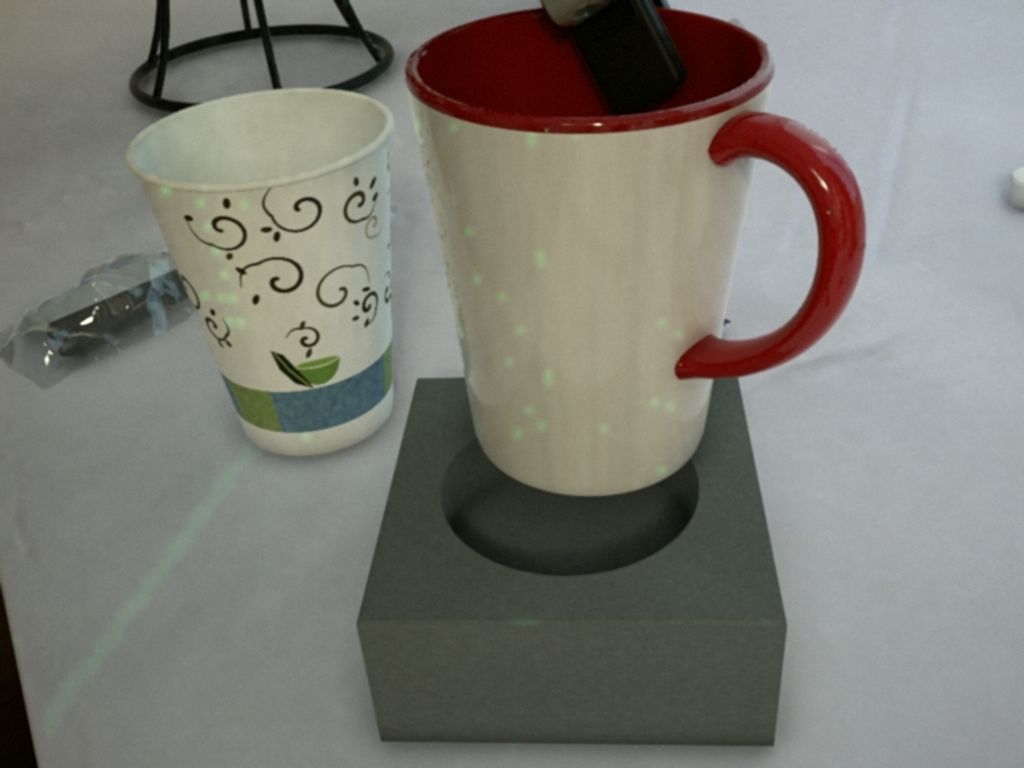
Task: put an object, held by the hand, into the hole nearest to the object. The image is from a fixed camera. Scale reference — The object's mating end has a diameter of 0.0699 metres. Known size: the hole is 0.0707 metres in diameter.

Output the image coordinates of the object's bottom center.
[588, 424]
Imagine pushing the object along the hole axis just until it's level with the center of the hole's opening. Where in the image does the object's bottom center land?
[588, 428]
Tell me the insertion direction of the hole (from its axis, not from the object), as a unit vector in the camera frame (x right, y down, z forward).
[0.07, 0.83, 0.56]
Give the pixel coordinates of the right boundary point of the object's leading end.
[701, 422]
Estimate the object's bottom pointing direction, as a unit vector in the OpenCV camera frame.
[0.04, 0.82, 0.57]
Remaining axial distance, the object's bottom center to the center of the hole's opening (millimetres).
1 mm
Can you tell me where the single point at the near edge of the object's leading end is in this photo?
[592, 498]
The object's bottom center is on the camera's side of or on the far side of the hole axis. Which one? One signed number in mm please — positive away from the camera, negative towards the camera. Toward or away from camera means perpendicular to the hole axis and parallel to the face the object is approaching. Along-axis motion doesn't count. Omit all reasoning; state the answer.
25
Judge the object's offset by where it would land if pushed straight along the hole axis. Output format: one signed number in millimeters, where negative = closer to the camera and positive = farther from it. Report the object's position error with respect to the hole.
25
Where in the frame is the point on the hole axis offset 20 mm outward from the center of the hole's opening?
[565, 425]
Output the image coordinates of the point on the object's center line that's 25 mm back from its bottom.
[588, 353]
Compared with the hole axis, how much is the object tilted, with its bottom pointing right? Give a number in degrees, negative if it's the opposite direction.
-1
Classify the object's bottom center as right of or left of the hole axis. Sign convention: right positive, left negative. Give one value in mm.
6
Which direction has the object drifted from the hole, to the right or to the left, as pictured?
It has drifted to the right.
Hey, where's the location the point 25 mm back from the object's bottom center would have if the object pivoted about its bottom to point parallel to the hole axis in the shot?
[586, 352]
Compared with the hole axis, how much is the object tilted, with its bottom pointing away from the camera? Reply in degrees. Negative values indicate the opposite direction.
1
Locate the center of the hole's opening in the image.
[568, 484]
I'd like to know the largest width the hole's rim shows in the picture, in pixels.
259
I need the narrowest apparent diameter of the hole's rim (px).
166
